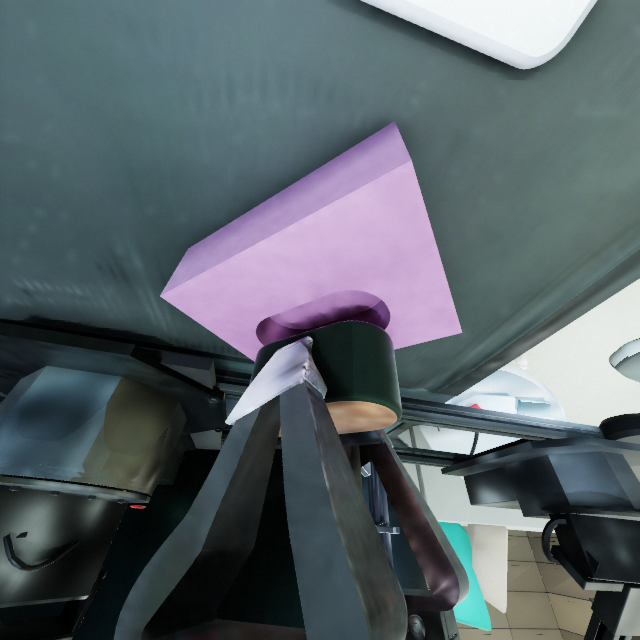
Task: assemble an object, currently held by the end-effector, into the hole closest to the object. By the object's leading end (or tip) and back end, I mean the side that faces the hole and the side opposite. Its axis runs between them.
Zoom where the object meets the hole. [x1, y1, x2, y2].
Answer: [190, 200, 430, 440]
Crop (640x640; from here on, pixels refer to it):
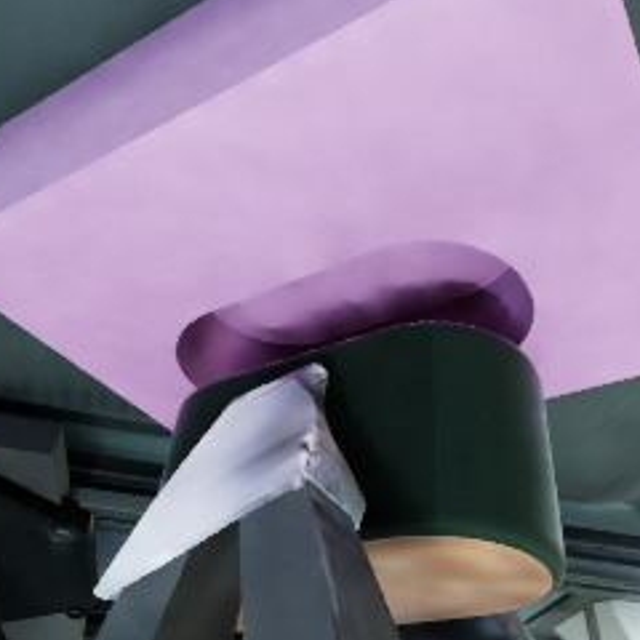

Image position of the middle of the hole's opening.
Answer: [345, 343]

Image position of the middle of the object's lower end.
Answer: [349, 406]

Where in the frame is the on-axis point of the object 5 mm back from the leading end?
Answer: [347, 430]

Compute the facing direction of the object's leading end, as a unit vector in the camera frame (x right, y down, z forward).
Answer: [0.06, -0.78, 0.63]

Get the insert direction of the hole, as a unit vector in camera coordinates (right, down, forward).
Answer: [0.05, -0.77, 0.63]

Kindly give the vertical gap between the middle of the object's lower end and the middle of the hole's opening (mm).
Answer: 10.7

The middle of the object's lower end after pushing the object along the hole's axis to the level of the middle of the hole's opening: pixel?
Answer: [351, 358]

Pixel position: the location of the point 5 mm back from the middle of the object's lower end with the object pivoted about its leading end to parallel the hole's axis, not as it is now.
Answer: [348, 430]

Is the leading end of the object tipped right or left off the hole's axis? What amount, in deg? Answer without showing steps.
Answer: 1 degree right

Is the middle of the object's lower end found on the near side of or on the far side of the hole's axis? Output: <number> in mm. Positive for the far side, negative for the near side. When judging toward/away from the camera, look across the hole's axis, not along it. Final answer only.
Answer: +4.4

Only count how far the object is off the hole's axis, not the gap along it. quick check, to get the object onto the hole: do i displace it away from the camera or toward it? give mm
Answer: toward the camera, 4.4 mm
